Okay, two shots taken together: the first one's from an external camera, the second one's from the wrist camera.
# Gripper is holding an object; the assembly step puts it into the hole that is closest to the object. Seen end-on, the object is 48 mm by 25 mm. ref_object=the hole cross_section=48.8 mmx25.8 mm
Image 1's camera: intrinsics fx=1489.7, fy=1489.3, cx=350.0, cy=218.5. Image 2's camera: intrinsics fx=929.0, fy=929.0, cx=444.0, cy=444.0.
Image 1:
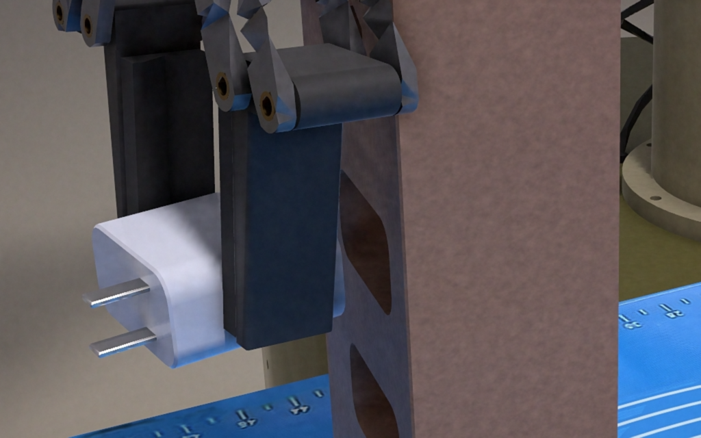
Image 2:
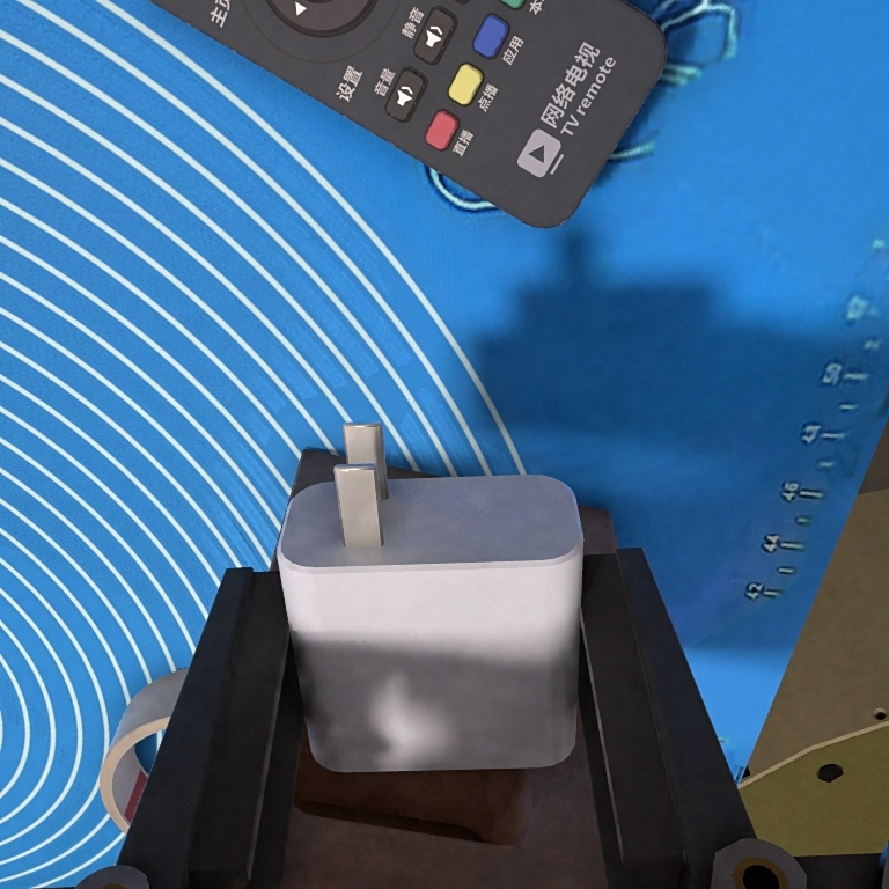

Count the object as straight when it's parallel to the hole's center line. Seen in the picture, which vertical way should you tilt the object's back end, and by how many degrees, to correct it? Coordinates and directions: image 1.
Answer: Up, 7°
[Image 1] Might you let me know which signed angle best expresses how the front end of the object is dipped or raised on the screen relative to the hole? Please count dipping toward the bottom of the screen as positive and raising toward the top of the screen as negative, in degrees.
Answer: -7°
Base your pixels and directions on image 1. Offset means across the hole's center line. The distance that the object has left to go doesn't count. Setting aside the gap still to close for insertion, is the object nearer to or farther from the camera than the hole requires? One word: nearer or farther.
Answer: farther
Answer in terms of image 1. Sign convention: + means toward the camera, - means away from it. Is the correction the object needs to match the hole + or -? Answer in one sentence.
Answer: The correction is +.
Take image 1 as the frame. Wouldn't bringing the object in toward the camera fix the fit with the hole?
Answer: Yes
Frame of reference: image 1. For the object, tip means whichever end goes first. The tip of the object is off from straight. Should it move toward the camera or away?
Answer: toward
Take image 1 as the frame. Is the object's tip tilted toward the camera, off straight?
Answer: No.
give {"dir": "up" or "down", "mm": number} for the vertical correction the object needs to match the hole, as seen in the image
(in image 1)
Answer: {"dir": "down", "mm": 0.9}
